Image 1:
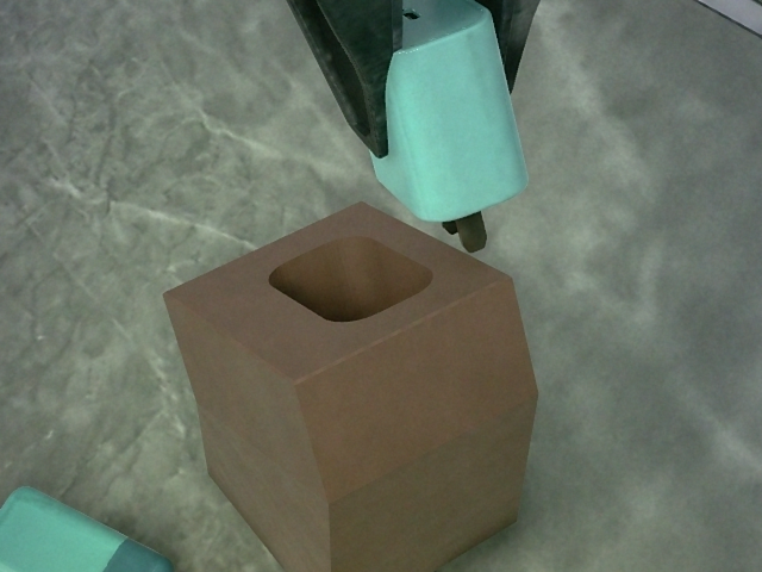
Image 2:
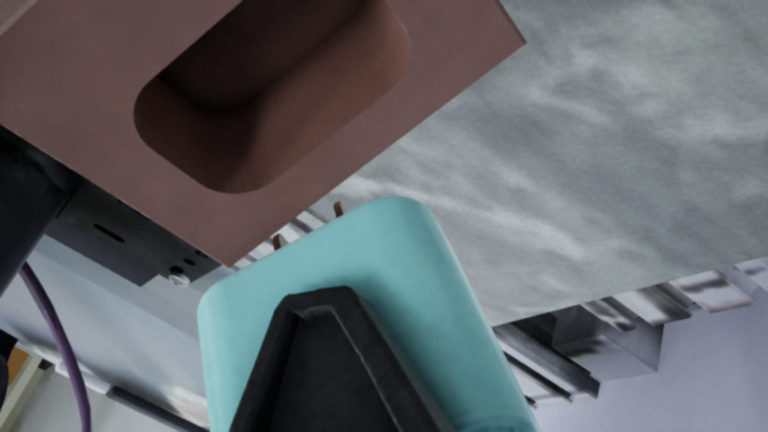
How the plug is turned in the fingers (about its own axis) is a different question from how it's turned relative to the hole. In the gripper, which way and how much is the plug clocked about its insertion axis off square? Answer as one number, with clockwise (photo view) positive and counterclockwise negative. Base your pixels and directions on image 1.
11.5°

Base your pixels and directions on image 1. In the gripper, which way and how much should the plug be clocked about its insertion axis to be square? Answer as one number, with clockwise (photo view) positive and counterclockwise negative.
-11.5°

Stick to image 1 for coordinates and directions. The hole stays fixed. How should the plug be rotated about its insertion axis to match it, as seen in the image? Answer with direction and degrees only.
counterclockwise 11.3 degrees

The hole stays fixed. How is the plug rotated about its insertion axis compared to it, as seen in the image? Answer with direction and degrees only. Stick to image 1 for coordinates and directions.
clockwise 11.3 degrees

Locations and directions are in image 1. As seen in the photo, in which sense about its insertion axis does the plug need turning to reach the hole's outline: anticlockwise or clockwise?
anticlockwise

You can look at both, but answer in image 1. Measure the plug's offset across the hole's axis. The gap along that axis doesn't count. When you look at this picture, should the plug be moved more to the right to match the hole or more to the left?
left

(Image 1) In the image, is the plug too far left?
No

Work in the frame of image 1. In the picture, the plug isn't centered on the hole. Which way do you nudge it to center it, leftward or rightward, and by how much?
Leftward, 29 mm
